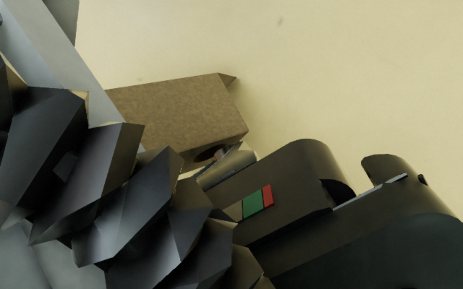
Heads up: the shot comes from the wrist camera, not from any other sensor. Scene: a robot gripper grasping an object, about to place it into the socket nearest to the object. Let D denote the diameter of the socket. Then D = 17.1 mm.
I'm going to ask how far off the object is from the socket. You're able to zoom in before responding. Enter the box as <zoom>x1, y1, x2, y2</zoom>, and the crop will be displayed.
<zoom>170, 100, 280, 210</zoom>
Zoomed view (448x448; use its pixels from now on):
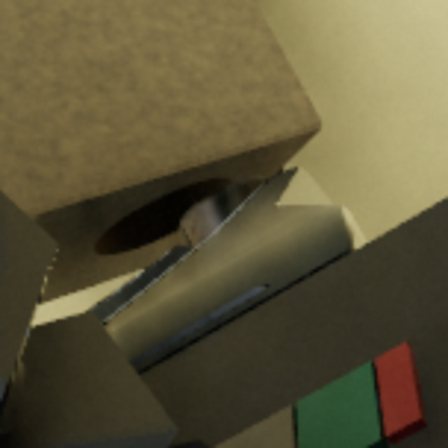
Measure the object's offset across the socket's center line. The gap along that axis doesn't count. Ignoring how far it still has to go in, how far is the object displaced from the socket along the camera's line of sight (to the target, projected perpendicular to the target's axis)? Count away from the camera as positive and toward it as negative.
+2.9 mm
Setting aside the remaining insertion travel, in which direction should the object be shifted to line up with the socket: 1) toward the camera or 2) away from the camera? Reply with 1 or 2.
1
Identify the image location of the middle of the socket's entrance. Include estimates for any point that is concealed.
(164, 217)
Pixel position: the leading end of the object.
(226, 201)
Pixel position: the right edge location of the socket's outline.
(233, 182)
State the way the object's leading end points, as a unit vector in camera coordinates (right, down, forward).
[-0.44, -0.85, 0.27]
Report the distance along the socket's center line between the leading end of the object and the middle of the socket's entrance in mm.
0.9 mm
